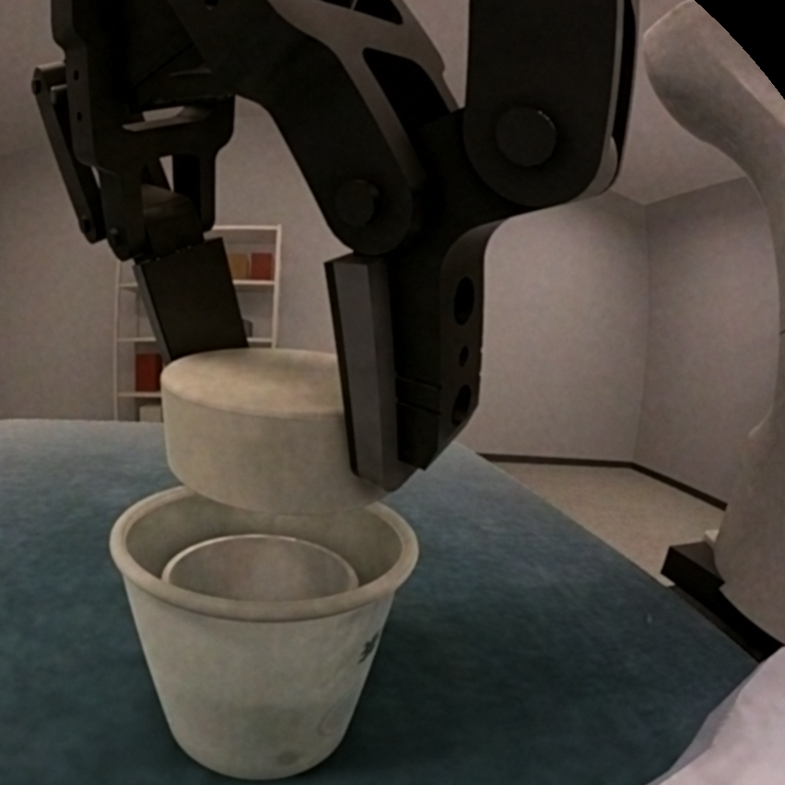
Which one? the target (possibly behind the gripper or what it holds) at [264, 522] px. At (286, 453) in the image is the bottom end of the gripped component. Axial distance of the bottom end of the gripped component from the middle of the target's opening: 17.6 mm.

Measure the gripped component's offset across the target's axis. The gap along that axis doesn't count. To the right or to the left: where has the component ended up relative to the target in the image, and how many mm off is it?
To the right, 4.4 mm
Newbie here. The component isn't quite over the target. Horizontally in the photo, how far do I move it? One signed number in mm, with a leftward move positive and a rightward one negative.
+4.4 mm
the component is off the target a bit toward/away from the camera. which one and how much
toward, 1.1 mm
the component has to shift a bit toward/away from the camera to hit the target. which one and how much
away, 1.1 mm
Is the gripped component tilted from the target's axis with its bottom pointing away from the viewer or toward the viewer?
Away
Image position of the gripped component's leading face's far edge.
(285, 415)
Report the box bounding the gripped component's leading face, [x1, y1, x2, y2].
[167, 414, 402, 516]
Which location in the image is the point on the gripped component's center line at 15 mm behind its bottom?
(290, 388)
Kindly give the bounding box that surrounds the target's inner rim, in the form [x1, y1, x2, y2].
[122, 480, 403, 600]
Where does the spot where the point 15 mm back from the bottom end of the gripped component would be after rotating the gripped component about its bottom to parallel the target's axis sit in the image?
(288, 386)
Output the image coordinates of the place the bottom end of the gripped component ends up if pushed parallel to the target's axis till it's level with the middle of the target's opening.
(282, 524)
